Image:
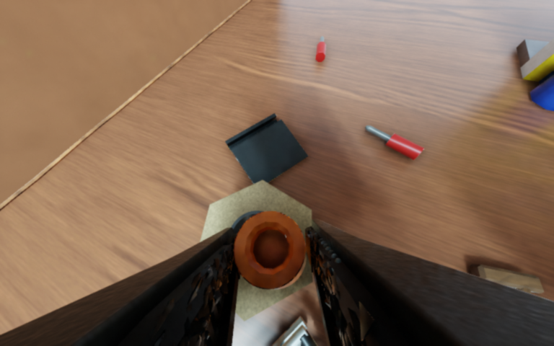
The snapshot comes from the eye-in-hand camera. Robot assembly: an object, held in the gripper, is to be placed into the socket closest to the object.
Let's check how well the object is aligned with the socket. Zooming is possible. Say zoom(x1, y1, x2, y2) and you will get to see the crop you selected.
zoom(230, 176, 400, 346)
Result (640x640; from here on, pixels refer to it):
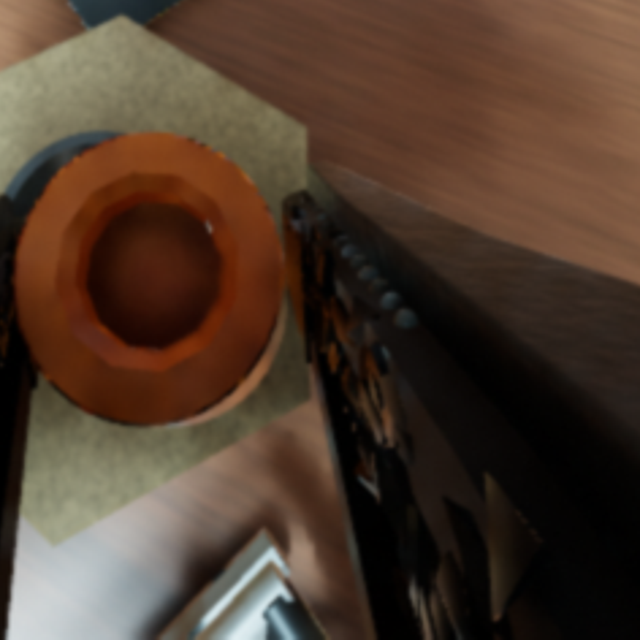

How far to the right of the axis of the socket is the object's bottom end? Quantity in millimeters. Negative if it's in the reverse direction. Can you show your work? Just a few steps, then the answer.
Leading end at (170, 288), socket at (93, 234)
Gap along the axis ≈ 21.3 mm
Pushed straight in, it lands at (183, 296)
Its miss has a component of 91.7 px right
Scale that way ≈ 6.1 px/mm
Offset = 91.7 / 6.1 = 15.0 mm
Answer: 15.0

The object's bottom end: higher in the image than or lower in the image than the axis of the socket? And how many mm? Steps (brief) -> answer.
Leading end at (170, 288), socket at (93, 234)
Gap along the axis ≈ 21.3 mm
Pushed straight in, it lands at (183, 296)
Its miss has a component of 62.2 px toward the bottom of the picture
Scale that way ≈ 6.65 px/mm
Offset = 62.2 / 6.65 = 9.4 mm
Answer: 9.4 mm lower

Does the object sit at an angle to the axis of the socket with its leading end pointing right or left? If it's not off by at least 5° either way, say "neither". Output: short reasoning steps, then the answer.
Leading end at (170, 288)
20 mm back along its center line: (155, 273)
If it were straight, that would be at (153, 276)
The difference has a component of 2.2 px right
At about 9.68 px/mm, that's 2.2 / 9.68 = 0.2 mm
Its tail end leans asin(0.2 / 20) = 1° that way, so its leading end points left
Answer: neither
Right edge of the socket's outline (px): (185, 233)
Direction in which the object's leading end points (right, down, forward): [0.07, 0.48, 0.88]
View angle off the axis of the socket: 14°
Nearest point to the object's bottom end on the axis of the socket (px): (62, 214)
